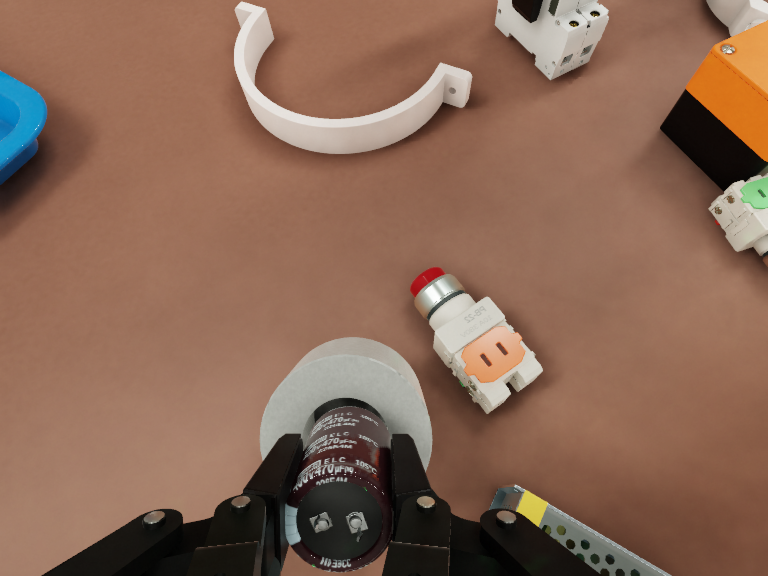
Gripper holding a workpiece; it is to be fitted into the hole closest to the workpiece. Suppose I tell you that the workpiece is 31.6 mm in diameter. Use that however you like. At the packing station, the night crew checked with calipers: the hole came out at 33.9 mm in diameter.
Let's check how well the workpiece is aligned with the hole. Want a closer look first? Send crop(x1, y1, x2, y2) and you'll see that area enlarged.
crop(210, 360, 410, 560)
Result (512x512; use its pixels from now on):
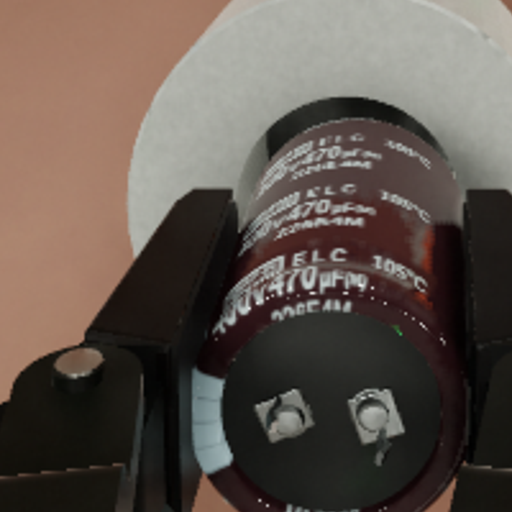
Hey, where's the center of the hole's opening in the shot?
[347, 206]
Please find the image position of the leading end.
[357, 218]
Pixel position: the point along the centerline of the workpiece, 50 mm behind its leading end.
[327, 438]
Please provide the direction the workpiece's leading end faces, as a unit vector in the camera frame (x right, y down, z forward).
[-0.01, -0.13, 0.99]
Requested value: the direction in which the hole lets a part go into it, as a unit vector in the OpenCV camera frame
[0.00, -0.06, 1.00]
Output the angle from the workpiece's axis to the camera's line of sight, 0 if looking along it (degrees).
26°
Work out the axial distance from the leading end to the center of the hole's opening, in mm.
5.6 mm
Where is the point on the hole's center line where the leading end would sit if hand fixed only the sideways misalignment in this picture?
[344, 220]
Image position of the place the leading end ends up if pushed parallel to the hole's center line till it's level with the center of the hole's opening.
[360, 204]
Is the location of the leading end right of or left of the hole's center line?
right
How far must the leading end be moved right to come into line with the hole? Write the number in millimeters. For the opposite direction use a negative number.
-1.9
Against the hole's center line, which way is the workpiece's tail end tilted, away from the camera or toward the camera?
away
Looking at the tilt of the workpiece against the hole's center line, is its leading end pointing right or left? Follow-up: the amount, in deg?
left, 1°
